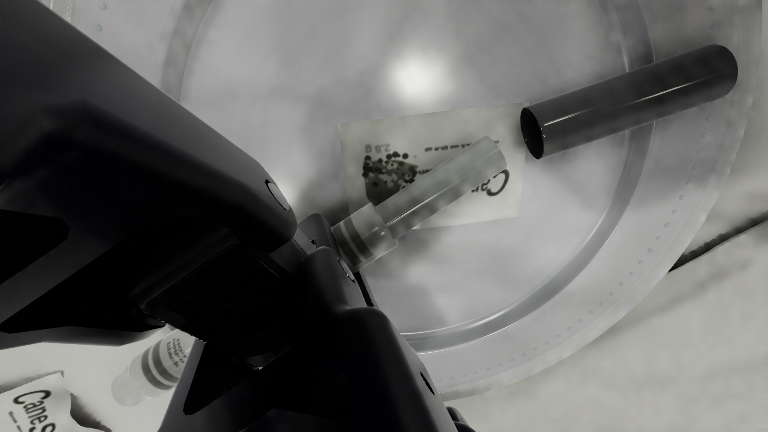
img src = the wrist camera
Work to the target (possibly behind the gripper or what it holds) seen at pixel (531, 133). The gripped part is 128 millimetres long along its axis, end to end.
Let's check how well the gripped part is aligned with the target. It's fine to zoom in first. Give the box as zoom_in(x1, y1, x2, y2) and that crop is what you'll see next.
zoom_in(340, 10, 570, 240)
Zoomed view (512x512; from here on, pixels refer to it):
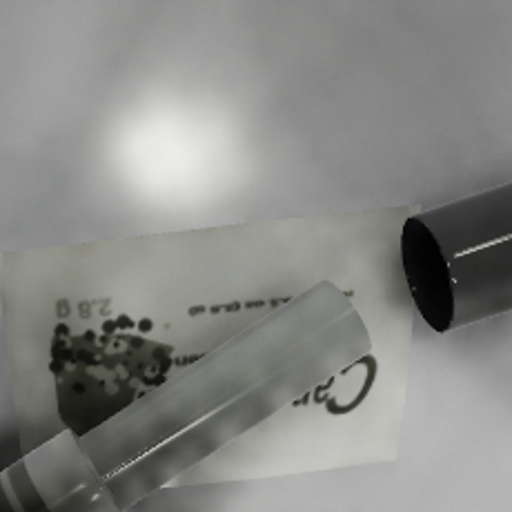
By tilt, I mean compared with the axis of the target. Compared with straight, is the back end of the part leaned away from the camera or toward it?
Toward the camera
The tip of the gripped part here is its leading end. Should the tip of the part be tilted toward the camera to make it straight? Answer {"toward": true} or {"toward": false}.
{"toward": true}
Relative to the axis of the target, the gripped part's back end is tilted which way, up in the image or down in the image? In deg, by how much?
14 degrees down
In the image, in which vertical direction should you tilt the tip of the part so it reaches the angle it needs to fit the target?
Down
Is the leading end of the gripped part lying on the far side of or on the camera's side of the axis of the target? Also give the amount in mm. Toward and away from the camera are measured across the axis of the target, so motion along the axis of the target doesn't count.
1.9 mm to the far side
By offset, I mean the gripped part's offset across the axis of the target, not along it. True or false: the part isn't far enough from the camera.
False
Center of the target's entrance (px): (426, 275)
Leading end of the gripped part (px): (344, 316)
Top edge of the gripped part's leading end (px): (321, 279)
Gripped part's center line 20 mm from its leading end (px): (207, 405)
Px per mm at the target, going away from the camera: 3.0
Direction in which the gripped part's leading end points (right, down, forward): [0.84, -0.54, -0.07]
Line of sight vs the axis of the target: 71 degrees
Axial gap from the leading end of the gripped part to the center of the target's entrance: 10.0 mm
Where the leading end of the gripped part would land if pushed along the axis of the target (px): (424, 289)
